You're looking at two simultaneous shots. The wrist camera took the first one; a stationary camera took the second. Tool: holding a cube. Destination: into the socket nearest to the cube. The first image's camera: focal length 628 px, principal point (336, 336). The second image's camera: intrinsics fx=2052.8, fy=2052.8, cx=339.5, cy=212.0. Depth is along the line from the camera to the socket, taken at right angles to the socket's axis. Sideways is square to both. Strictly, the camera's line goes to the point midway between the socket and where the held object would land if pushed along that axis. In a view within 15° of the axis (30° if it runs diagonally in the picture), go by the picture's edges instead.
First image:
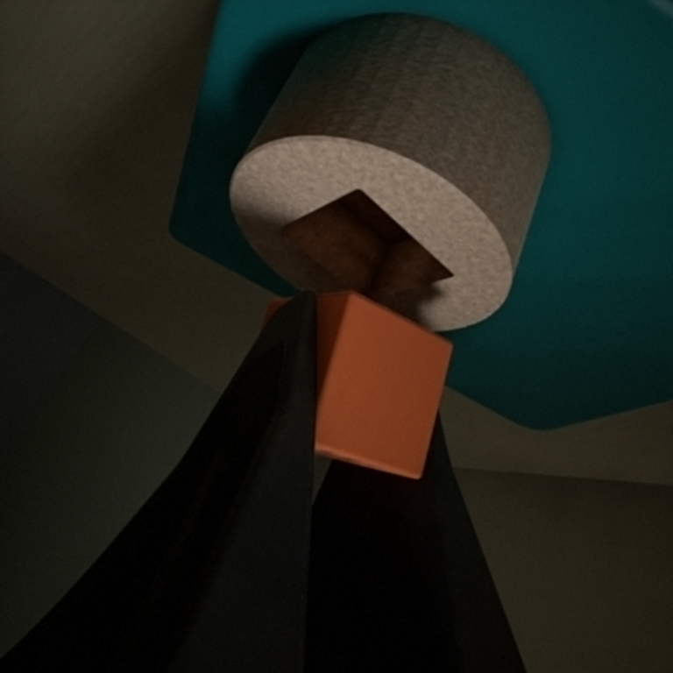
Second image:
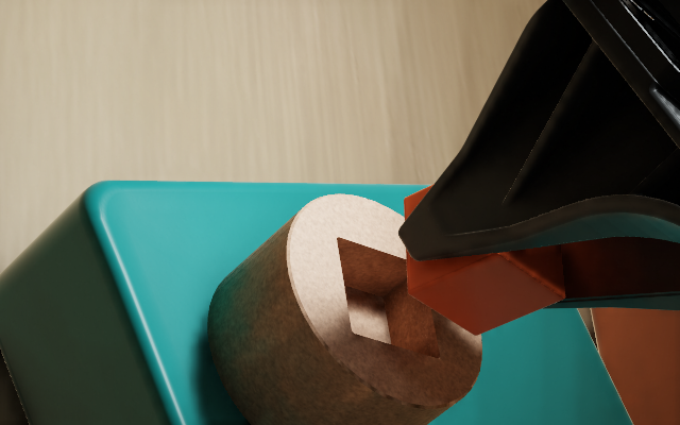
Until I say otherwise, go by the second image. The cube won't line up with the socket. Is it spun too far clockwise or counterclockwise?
It's spun 3° too far clockwise.
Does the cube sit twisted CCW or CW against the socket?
It sits twisted 3° CW.
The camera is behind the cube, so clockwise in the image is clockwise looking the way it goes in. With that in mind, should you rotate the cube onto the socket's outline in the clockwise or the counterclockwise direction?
Rotate it in the counterclockwise direction.
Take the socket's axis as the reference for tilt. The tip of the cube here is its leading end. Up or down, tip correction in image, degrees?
Down 13°
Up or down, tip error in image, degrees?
Up 13°
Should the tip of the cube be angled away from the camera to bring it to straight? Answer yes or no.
yes
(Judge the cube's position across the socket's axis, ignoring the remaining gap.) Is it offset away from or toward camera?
Away
